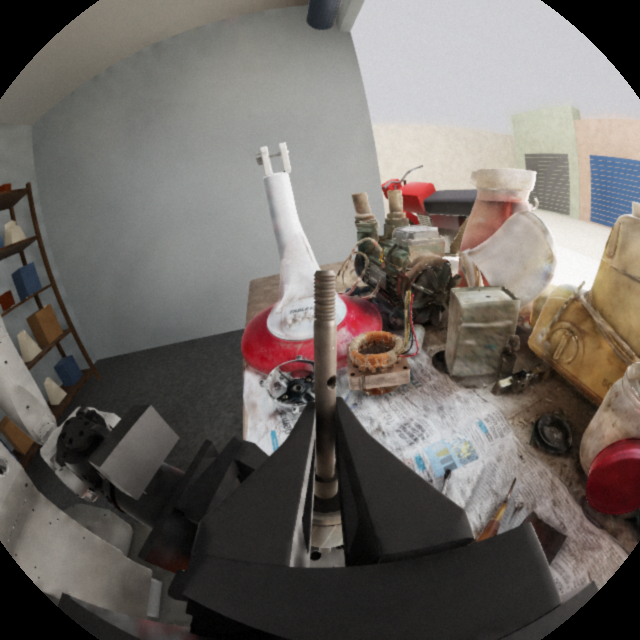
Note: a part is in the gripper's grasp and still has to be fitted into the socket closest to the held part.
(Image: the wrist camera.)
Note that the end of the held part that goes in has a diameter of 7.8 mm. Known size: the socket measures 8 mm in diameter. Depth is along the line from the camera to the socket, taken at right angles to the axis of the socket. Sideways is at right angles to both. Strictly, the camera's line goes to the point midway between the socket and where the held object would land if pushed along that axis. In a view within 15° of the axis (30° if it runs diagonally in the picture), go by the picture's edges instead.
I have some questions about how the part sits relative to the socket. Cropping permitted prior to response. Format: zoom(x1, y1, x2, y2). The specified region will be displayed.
zoom(280, 510, 380, 610)
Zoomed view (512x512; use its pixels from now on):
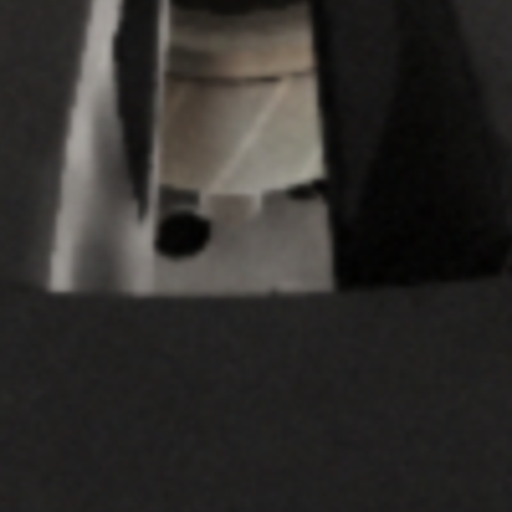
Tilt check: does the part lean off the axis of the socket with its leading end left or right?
Left
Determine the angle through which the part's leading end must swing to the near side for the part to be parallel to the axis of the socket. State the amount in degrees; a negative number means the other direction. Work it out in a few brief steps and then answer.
Leading end at [230, 200]
30 mm back along its center line: [231, 84]
If it were straight, that would be at [189, 142]
The difference has a component of 29.0 px to the far side
At about 8.0 px/mm, that's 29.0 / 8.0 = 3.6 mm
Its rear end leans asin(3.6 / 30) = 7° that way, so its leading end points to the near side
Answer: -7
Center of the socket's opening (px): [179, 231]
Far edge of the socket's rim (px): [161, 209]
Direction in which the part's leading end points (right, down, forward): [0.01, 0.98, 0.21]
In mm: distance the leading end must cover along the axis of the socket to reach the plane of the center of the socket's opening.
Unclear at this size: probably 0 to 10 mm. A closer look would settle it.
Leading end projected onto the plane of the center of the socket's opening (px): [236, 207]
